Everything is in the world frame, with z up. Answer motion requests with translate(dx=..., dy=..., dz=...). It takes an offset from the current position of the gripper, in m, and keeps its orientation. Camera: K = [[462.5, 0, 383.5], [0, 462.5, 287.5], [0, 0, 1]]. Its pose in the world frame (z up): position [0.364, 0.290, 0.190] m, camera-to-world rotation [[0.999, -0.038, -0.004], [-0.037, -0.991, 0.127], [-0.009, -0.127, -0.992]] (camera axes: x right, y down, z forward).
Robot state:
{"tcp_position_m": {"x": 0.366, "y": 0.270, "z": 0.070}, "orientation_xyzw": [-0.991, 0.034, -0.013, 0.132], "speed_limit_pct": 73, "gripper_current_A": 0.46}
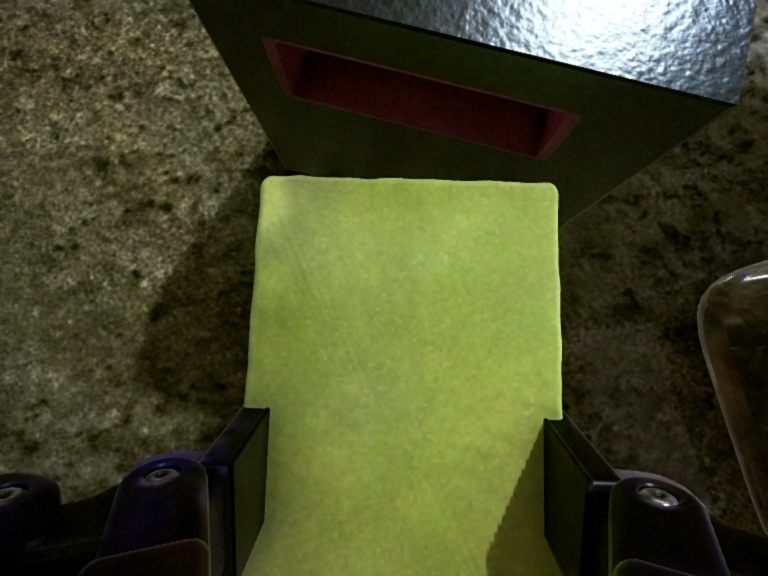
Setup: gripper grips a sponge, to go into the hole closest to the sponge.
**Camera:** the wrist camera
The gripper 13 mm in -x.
translate(dx=-0.013, dy=0.000, dz=0.000)
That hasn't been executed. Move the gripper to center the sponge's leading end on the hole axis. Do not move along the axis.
translate(dx=-0.004, dy=0.001, dz=0.000)
